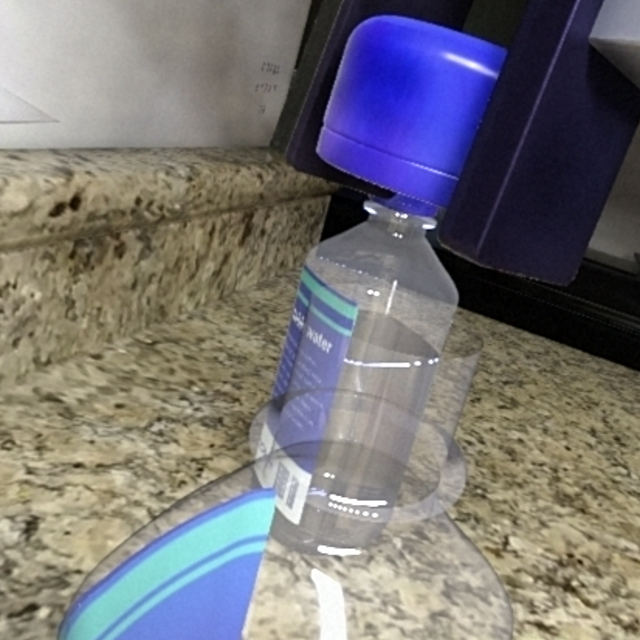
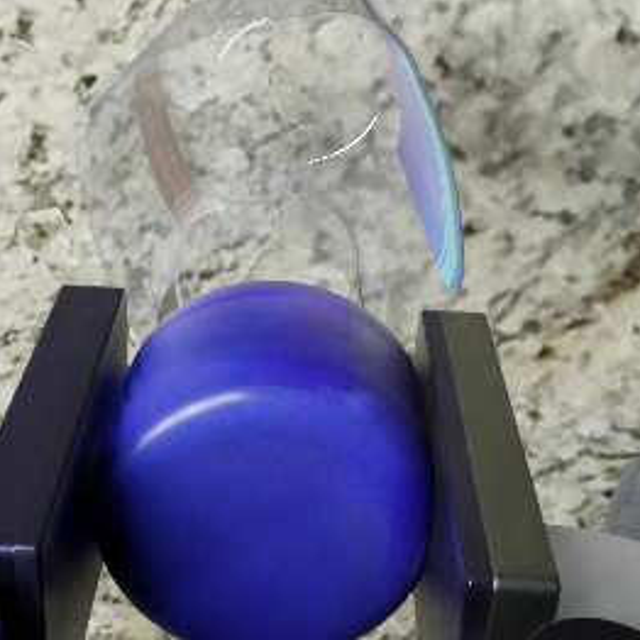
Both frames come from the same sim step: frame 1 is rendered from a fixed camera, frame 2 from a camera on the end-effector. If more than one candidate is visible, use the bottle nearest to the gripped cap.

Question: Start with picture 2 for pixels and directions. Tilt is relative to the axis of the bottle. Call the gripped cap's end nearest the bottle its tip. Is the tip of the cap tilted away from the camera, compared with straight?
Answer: No

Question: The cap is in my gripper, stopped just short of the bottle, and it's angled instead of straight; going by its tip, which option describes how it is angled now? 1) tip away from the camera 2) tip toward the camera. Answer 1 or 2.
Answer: 2

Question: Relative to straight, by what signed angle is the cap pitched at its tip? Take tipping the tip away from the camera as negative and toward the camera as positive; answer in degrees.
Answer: +2°

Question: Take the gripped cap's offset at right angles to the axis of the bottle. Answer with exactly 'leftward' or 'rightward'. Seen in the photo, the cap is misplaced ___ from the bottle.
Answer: rightward

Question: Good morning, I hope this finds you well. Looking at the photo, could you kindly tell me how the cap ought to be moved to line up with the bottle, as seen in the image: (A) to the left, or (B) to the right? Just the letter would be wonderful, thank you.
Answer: A

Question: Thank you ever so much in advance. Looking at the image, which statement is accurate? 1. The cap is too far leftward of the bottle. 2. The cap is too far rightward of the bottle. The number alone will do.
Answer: 2
